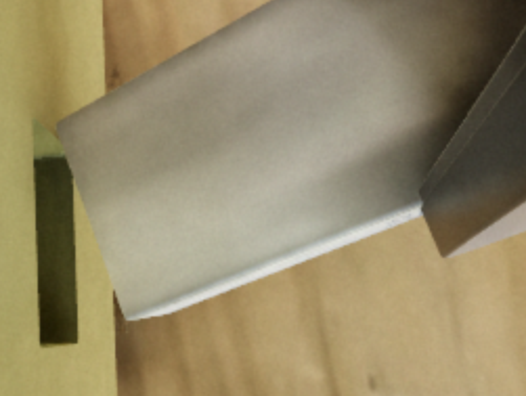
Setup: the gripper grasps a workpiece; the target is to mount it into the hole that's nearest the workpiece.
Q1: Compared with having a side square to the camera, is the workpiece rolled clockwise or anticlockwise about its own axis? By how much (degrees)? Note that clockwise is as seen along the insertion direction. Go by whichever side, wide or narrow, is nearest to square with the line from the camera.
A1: 13 degrees clockwise
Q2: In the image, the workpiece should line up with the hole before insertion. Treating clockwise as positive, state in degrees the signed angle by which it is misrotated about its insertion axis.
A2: -2°
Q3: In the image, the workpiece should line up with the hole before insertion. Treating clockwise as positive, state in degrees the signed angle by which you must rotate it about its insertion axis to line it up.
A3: +2°
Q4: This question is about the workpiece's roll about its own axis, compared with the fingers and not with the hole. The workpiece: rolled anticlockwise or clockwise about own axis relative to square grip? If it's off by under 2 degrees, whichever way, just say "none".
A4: Anticlockwise
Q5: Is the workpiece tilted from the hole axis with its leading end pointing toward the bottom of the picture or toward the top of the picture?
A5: Down
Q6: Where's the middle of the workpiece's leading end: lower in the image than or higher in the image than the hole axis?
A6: Higher
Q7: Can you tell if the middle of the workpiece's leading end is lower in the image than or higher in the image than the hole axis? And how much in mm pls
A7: 1.4 mm higher
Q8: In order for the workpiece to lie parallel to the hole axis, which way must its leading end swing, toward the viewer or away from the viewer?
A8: Toward
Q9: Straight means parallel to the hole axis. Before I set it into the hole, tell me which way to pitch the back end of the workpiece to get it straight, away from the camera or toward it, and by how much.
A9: Away from the camera by 10°
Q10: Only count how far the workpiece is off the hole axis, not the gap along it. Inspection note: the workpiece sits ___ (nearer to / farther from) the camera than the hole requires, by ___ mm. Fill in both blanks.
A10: Farther from, 1.7 mm
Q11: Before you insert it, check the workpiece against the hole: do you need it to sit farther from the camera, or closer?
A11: Closer
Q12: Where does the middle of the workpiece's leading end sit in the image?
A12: [113, 225]
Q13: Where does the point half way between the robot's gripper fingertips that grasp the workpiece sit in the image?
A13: [483, 51]
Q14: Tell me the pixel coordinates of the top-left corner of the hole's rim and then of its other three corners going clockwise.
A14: [32, 115], [71, 152], [78, 343], [39, 348]
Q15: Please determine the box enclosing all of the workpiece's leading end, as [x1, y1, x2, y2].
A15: [51, 122, 167, 322]
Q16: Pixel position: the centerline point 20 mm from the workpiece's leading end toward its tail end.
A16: [266, 153]
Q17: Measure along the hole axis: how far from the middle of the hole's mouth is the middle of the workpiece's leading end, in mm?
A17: 6.8 mm
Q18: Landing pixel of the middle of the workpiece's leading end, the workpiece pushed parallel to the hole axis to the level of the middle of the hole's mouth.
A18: [60, 228]
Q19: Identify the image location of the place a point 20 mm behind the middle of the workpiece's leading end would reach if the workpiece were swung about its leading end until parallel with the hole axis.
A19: [280, 212]
